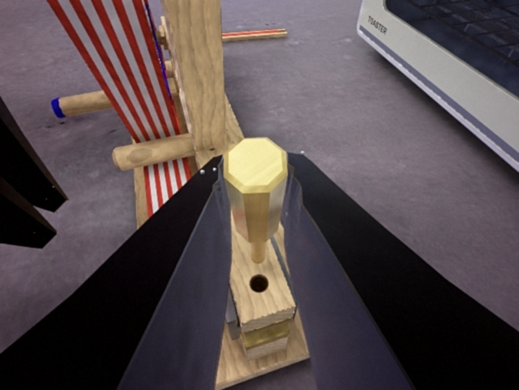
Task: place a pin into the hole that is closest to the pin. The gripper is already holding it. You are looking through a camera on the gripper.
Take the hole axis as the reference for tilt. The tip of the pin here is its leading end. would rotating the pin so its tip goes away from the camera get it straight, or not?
no
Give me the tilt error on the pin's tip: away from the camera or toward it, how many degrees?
Away from the camera, 16°
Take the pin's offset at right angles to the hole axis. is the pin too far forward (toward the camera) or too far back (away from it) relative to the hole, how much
too far back, 8.6 mm
